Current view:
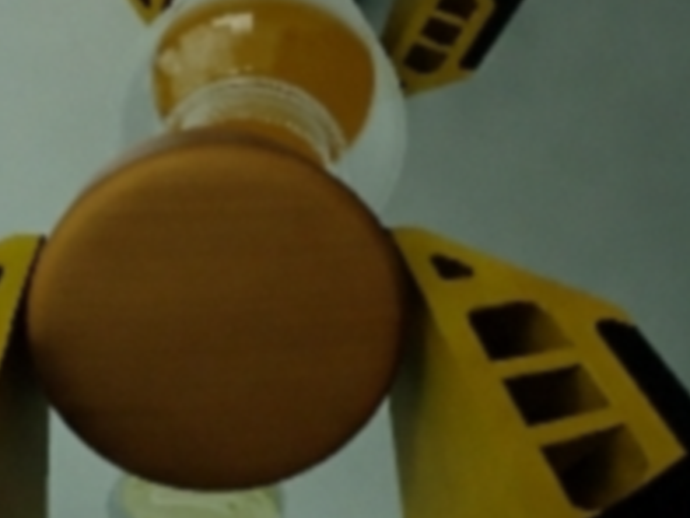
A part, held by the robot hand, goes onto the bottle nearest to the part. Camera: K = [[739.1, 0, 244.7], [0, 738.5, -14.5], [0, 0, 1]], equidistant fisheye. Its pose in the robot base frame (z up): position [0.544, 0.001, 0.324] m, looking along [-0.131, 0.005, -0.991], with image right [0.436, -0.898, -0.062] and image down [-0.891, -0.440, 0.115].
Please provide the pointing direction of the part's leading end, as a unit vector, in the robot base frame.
[-0.26, 0.05, -0.96]
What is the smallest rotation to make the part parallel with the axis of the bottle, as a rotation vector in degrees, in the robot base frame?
[-3, -15, 0]
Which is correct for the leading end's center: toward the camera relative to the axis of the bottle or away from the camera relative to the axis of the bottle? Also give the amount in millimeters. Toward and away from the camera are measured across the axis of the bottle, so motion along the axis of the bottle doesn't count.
9.2 mm away
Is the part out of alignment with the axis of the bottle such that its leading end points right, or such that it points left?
Left
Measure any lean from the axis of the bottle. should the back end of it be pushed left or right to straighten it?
left
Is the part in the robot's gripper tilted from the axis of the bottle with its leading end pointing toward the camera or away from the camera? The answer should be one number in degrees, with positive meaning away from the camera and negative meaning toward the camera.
14
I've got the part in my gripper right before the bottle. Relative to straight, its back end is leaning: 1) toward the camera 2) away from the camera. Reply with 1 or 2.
1
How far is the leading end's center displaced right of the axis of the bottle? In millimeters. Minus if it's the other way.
-3.2
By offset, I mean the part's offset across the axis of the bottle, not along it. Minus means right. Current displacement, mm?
3.2 mm
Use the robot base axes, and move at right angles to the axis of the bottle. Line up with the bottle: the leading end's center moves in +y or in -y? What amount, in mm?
0.6 mm -y
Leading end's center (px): (210, 278)
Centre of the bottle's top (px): (244, 204)
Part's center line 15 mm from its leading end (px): (216, 308)
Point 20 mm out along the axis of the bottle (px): (236, 259)
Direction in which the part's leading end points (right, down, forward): [-0.10, 0.10, 0.99]
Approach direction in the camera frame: [0.06, -0.12, 0.99]
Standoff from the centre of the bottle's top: 10.6 mm
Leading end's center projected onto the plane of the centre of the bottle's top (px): (216, 248)
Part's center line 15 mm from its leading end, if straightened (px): (199, 328)
